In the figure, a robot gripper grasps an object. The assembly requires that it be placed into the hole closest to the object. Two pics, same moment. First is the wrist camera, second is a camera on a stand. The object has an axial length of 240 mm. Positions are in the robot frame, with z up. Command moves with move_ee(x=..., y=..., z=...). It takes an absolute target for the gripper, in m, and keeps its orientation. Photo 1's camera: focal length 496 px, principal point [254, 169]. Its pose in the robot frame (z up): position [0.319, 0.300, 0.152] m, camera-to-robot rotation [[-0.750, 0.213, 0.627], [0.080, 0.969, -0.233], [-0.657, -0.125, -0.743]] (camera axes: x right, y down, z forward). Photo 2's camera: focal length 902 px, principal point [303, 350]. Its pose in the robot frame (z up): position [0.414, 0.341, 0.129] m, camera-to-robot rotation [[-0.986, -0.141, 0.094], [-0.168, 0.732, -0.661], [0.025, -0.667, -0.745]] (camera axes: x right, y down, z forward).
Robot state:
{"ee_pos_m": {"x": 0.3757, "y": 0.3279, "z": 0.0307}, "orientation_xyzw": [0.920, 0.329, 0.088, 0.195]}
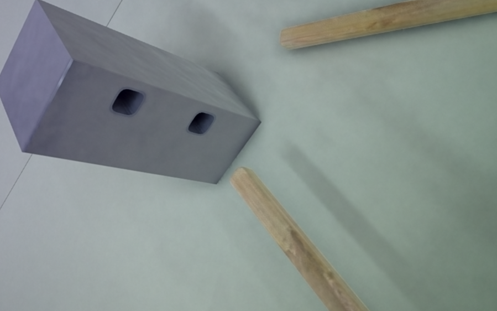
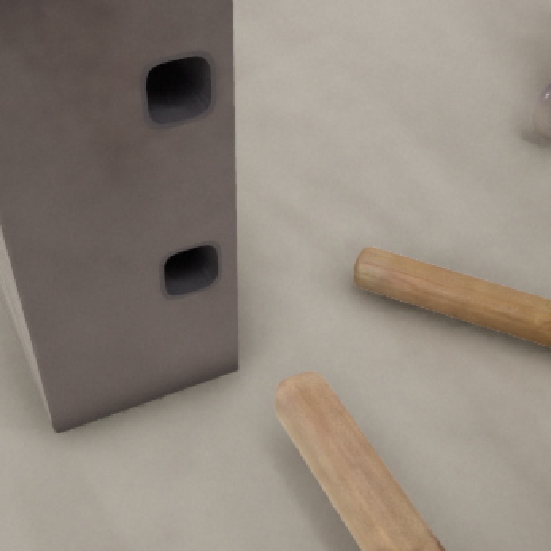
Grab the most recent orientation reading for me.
[0.920, 0.329, 0.088, 0.195]
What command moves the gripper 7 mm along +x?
move_ee(x=0.3827, y=0.3279, z=0.0307)
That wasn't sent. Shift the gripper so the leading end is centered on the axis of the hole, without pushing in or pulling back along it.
move_ee(x=0.3774, y=0.3292, z=0.0265)
